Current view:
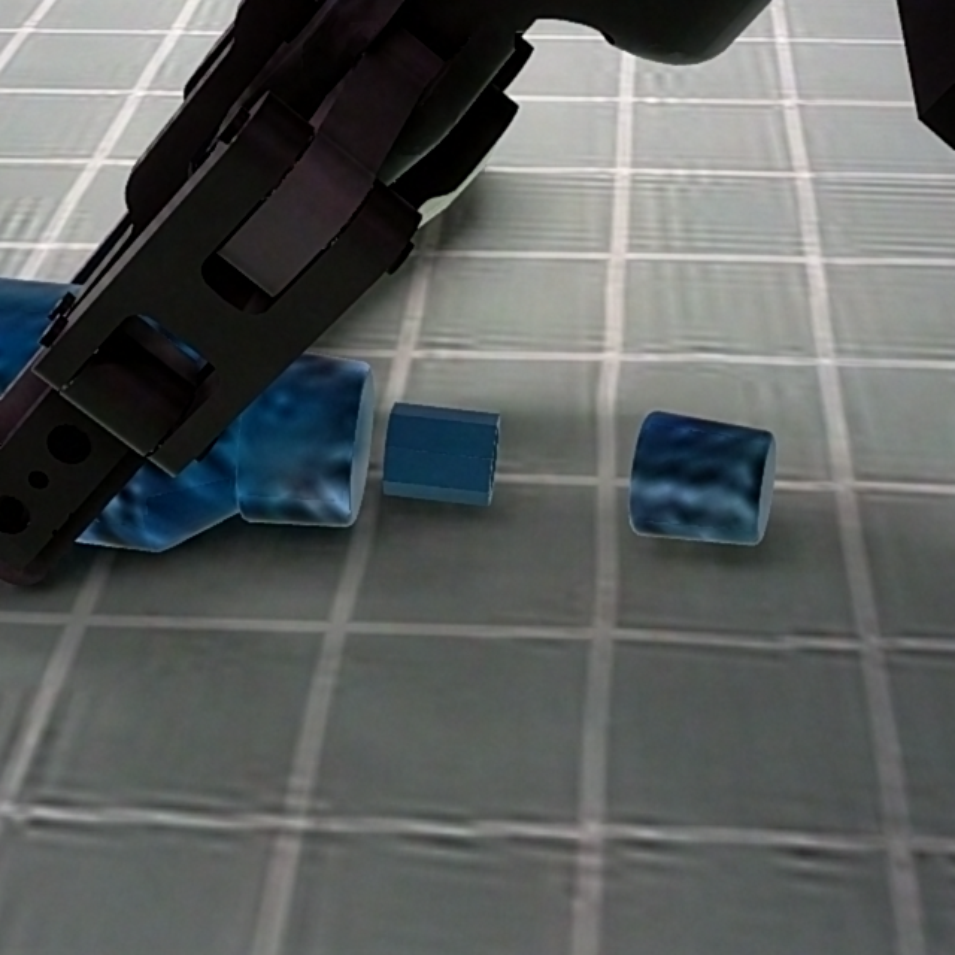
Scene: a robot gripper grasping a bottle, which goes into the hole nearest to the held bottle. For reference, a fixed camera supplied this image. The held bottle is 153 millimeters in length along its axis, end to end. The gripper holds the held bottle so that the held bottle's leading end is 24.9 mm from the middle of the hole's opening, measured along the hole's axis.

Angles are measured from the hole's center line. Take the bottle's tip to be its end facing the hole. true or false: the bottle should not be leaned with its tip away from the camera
true

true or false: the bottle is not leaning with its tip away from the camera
false

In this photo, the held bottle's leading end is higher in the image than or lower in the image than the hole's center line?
Lower

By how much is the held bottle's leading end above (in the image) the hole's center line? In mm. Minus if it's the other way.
-1

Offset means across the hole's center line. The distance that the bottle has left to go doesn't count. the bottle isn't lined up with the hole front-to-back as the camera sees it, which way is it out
back, away from the camera

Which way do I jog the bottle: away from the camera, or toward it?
toward
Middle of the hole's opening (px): (641, 471)
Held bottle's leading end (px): (494, 460)
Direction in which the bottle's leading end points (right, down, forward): [0.99, 0.11, -0.06]
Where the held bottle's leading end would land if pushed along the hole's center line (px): (649, 480)
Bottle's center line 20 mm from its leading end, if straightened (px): (374, 443)
